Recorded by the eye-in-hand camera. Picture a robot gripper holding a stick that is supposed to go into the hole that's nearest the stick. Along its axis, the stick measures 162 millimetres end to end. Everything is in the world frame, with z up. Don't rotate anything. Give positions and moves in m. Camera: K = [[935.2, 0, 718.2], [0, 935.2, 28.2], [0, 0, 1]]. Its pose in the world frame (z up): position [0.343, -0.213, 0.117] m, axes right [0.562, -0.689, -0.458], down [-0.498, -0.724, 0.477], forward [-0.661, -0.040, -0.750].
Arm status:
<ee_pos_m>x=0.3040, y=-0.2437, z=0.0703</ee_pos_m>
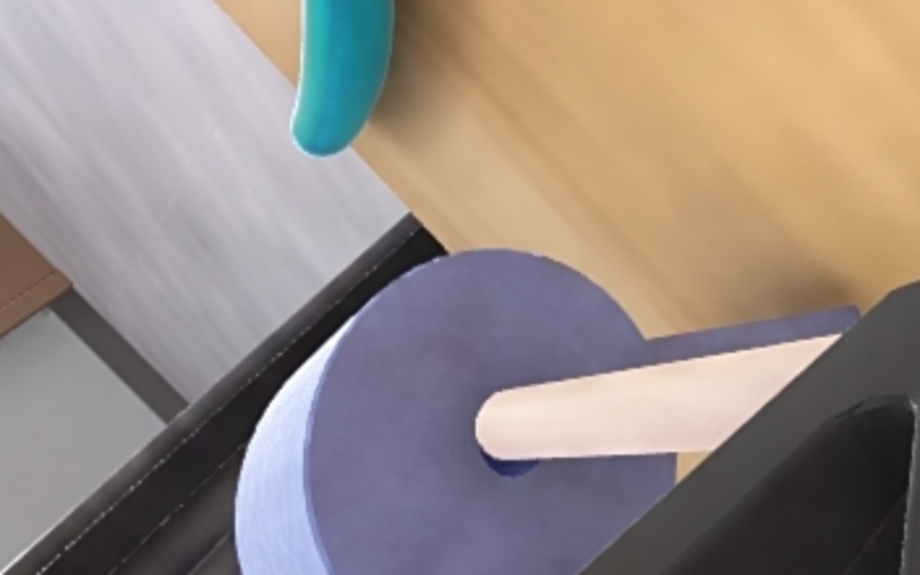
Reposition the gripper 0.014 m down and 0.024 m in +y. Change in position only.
x=0.0000, y=0.0240, z=-0.0140

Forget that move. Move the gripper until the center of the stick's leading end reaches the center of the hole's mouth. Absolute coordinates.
x=0.2942, y=-0.2483, z=0.0655
